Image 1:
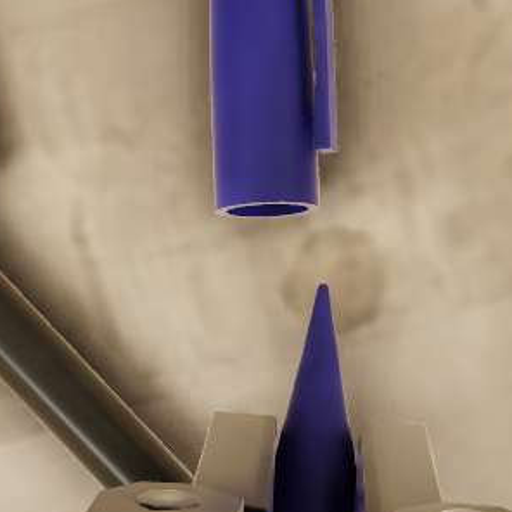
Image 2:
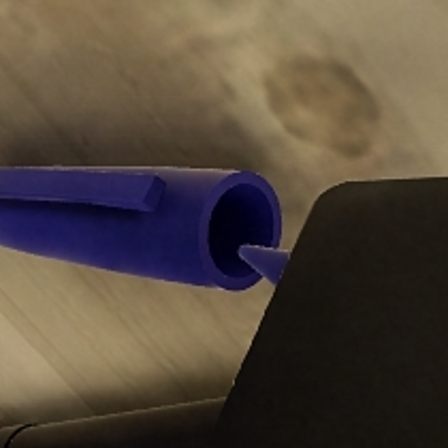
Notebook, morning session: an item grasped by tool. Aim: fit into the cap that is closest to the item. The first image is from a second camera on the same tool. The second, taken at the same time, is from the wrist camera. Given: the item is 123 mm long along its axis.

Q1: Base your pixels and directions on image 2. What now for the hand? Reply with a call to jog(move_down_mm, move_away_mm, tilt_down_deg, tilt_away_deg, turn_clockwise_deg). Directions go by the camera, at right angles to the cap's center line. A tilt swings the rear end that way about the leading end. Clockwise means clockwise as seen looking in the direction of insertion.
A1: jog(-1.7, 9.4, -12, 4, 0)
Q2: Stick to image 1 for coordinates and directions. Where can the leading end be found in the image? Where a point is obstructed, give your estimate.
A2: [323, 284]
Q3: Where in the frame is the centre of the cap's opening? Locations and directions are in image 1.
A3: [267, 210]
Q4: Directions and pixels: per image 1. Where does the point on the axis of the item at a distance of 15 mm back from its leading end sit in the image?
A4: [316, 422]
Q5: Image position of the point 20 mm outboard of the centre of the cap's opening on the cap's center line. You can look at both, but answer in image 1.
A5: [274, 389]
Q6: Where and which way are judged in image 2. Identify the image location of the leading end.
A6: [242, 250]
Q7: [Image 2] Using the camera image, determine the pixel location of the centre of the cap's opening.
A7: [242, 230]
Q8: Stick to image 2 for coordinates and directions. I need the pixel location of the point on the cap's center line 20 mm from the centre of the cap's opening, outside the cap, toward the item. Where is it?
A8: [408, 247]
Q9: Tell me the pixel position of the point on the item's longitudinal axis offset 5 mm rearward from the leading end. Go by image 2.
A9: [280, 267]
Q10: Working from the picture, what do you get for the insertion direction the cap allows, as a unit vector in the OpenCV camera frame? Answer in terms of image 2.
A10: [-0.80, 0.05, 0.59]
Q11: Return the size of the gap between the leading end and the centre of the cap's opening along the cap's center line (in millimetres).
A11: 9.3
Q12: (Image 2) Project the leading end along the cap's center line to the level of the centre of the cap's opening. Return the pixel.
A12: [168, 241]
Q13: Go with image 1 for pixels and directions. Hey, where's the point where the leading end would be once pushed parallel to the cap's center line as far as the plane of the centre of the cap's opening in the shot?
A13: [319, 197]
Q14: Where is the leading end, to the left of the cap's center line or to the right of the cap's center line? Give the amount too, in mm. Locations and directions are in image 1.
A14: 5.7 mm right
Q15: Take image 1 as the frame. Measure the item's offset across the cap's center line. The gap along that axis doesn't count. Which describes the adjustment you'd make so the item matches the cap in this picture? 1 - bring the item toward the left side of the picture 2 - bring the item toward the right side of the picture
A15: 1
